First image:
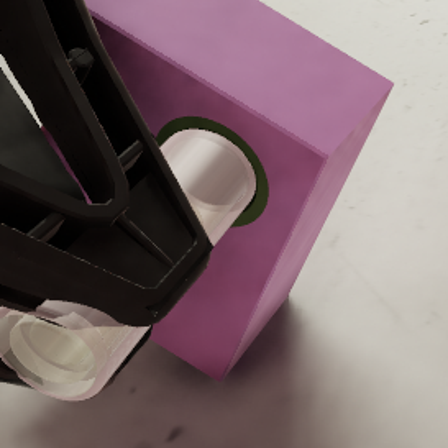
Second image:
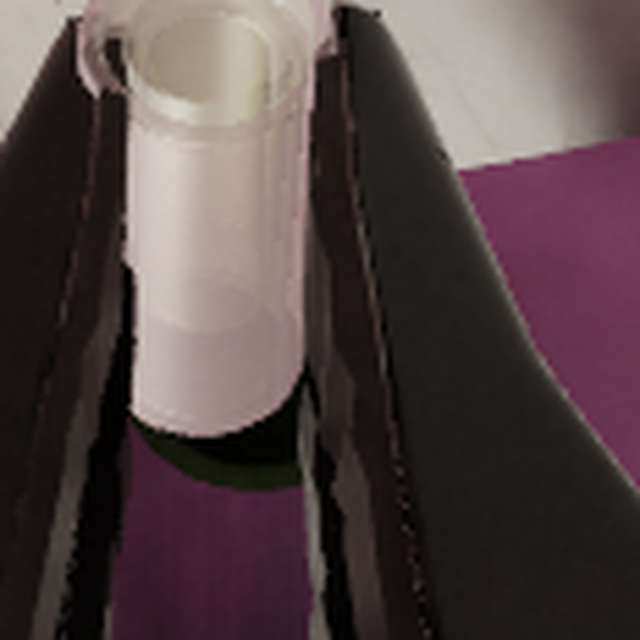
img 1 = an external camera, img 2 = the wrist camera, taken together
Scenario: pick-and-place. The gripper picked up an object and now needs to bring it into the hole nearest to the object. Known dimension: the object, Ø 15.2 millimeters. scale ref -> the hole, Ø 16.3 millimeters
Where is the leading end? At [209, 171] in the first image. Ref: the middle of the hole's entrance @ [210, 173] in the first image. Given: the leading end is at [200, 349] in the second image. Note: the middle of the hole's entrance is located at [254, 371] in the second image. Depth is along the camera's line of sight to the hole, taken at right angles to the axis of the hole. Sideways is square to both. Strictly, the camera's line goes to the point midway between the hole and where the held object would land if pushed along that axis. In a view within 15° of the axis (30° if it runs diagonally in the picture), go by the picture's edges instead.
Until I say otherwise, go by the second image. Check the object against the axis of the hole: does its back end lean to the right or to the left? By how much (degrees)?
Left, 1°

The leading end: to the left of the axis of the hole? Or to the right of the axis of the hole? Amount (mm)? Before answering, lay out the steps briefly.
Leading end at [200, 349], hole at [254, 371]
Gap along the axis ≈ 3.5 mm
Pushed straight in, it lands at [199, 368]
Its miss has a component of 54.9 px to the left
Scale that way ≈ 13.18 px/mm
Offset = 54.9 / 13.18 = 4.2 mm
=> Left, 4.2 mm

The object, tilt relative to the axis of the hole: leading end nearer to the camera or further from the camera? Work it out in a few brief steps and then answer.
If it were straight, the object would be seen about 25° from end-on
It's seen about 30° from end-on
Its back end leans 30 - 25 = 5° further from the camera, so its leading end points nearer to the camera
=> Nearer
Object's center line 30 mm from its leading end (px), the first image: [82, 314]
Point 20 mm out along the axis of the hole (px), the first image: [124, 251]
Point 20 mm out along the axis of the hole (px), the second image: [270, 251]
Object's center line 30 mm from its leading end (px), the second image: [206, 107]
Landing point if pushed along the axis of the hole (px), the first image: [222, 159]
